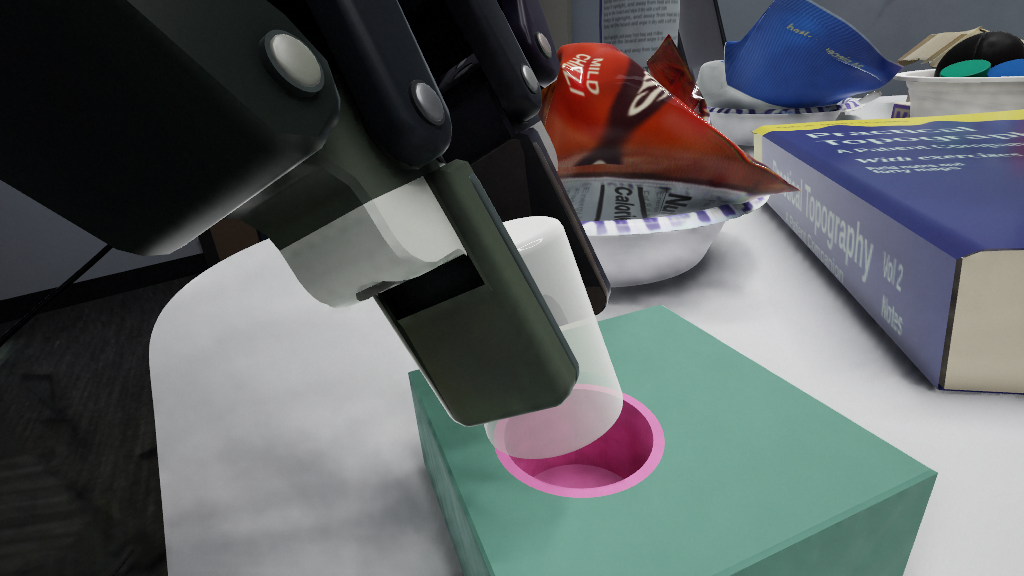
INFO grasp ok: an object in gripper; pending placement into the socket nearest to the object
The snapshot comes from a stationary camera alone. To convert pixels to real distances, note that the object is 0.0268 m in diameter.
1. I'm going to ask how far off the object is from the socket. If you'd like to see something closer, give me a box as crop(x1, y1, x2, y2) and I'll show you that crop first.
crop(370, 196, 750, 576)
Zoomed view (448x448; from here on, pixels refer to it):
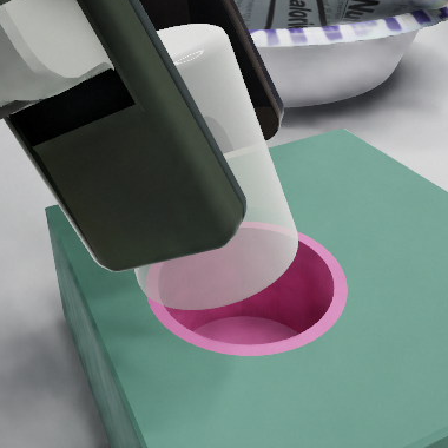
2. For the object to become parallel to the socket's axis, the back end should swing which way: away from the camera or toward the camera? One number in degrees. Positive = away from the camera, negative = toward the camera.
-3
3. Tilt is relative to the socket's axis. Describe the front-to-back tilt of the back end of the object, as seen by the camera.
Leaning away from the camera
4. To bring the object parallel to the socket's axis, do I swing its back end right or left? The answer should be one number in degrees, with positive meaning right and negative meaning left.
+13
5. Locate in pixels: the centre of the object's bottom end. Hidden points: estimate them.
(216, 253)
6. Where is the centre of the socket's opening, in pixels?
(244, 278)
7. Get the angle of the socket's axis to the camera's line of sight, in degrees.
50
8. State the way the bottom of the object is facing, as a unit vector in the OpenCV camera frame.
[0.29, 0.90, 0.33]
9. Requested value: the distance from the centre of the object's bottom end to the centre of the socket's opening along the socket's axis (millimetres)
5.3
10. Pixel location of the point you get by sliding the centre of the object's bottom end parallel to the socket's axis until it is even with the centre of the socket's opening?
(217, 279)
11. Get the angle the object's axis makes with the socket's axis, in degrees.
13
